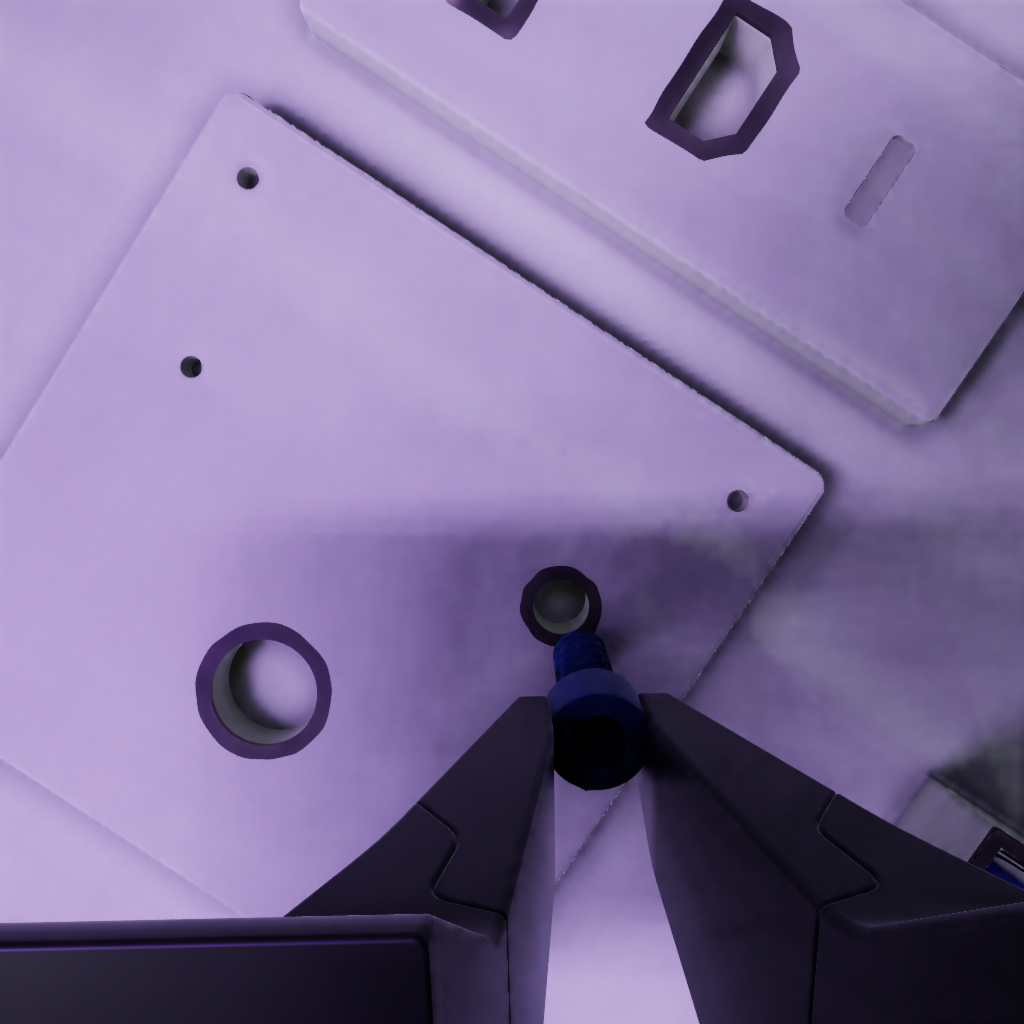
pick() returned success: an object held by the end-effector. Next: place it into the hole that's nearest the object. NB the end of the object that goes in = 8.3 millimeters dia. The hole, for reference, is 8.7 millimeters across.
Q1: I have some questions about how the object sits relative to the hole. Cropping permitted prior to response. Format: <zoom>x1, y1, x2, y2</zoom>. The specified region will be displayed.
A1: <zoom>480, 510, 740, 770</zoom>
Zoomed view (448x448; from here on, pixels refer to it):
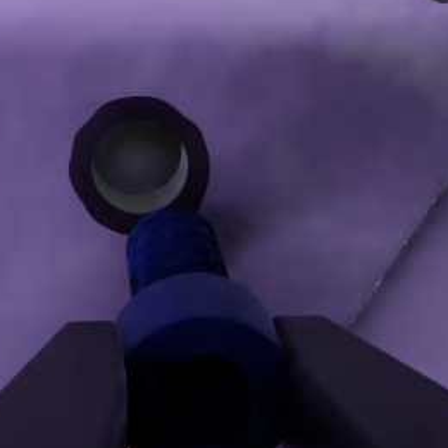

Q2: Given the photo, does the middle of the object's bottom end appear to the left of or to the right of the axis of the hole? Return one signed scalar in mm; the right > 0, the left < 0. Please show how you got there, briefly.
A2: Leading end at (171, 248), hole at (139, 167)
Gap along the axis ≈ 1.8 mm
Pushed straight in, it lands at (170, 243)
Its miss has a component of 30.9 px to the right
Scale that way ≈ 11.02 px/mm
Offset = 30.9 / 11.02 = 2.8 mm
=> 2.8

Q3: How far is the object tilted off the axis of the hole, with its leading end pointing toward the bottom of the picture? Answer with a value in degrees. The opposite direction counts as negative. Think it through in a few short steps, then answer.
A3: Leading end at (171, 248)
20 mm back along its center line: (192, 349)
If it were straight, that would be at (187, 308)
The difference has a component of 41.3 px toward the bottom of the picture
At about 13.06 px/mm, that's 41.3 / 13.06 = 3.2 mm
Its tail end leans asin(3.2 / 20) = 9° that way, so its leading end points toward the top of the picture
=> -9

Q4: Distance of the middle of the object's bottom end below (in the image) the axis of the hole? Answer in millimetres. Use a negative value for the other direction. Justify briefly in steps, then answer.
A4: Leading end at (171, 248), hole at (139, 167)
Gap along the axis ≈ 1.8 mm
Pushed straight in, it lands at (170, 243)
Its miss has a component of 76.1 px toward the bottom of the picture
Scale that way ≈ 10.91 px/mm
Offset = 76.1 / 10.91 = 7.0 mm
=> 7.0

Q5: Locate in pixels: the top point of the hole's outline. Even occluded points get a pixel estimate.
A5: (139, 118)

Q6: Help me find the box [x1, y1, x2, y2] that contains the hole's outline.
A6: [91, 119, 188, 215]

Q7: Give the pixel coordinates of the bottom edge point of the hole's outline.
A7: (139, 215)

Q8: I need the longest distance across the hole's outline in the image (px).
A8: 97 px

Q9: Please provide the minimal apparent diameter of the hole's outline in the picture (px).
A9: 95 px

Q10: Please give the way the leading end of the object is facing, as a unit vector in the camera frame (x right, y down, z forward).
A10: [0.00, -0.21, 0.98]

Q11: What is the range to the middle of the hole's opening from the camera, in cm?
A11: 12.7 cm

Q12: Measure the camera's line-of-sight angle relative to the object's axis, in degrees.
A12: 23°
